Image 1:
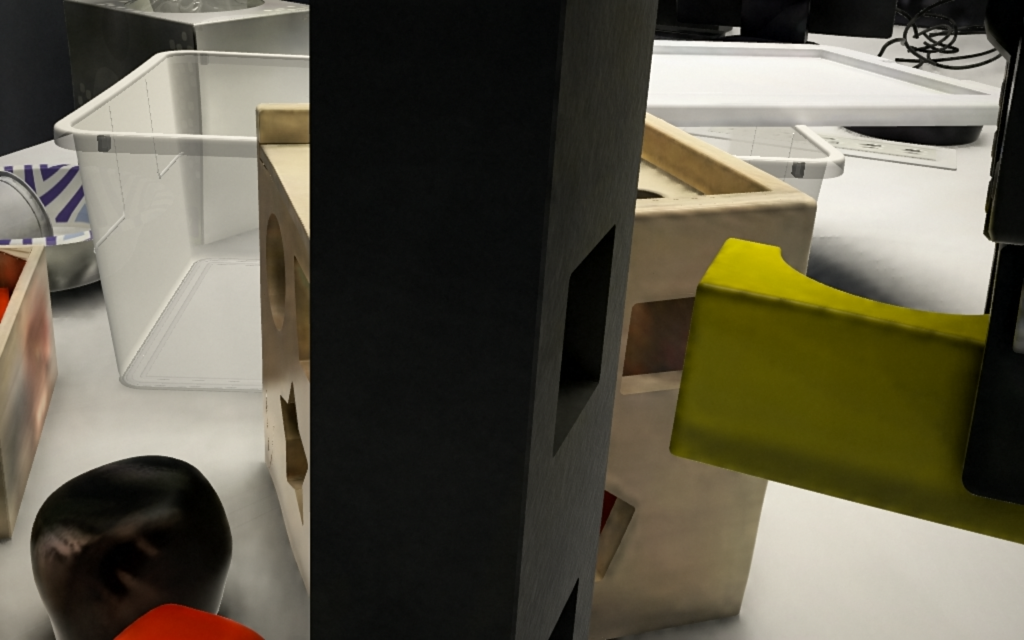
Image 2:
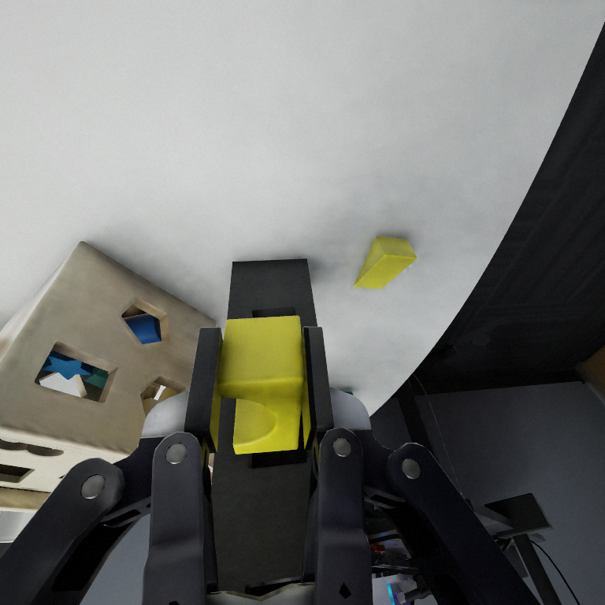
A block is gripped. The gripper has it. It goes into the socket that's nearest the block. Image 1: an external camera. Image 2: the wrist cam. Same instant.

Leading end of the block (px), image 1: (697, 341)
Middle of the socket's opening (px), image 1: (585, 336)
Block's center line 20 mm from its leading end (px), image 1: (813, 366)
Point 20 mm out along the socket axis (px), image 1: (697, 357)
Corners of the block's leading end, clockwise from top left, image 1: (726, 235), (699, 391), (666, 455), (696, 280)
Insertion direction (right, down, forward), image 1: [-0.95, -0.17, 0.27]
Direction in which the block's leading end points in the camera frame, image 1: [-0.94, -0.21, 0.28]
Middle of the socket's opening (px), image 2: (278, 433)
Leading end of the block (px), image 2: (267, 420)
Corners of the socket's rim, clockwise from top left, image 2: (249, 406), (304, 402), (310, 463), (247, 468)
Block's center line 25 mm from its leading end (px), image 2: (265, 395)
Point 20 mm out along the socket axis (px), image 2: (276, 417)
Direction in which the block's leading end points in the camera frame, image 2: [-0.03, 0.71, 0.70]
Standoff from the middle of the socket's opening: 19 mm
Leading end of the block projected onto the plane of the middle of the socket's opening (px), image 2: (269, 435)
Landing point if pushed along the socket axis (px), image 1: (592, 322)
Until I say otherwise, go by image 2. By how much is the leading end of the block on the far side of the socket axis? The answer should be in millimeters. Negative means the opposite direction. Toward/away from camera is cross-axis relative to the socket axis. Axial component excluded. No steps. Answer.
-1
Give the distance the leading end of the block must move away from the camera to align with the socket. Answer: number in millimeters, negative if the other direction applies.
1
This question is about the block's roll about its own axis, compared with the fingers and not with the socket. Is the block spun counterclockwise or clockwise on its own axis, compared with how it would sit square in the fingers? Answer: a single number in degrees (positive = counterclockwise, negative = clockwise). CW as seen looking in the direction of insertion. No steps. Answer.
-1
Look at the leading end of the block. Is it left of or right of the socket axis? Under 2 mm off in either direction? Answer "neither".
Left
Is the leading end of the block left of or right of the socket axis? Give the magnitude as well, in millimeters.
5 mm left
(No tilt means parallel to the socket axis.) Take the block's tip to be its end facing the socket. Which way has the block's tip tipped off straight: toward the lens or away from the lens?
Toward the lens, by 2°.
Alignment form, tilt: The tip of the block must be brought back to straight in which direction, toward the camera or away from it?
The tip must be brought back 2° away from the camera.
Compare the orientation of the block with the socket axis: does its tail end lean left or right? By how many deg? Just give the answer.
1 deg right
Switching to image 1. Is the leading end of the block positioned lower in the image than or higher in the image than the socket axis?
Higher
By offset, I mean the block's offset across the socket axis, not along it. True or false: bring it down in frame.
True
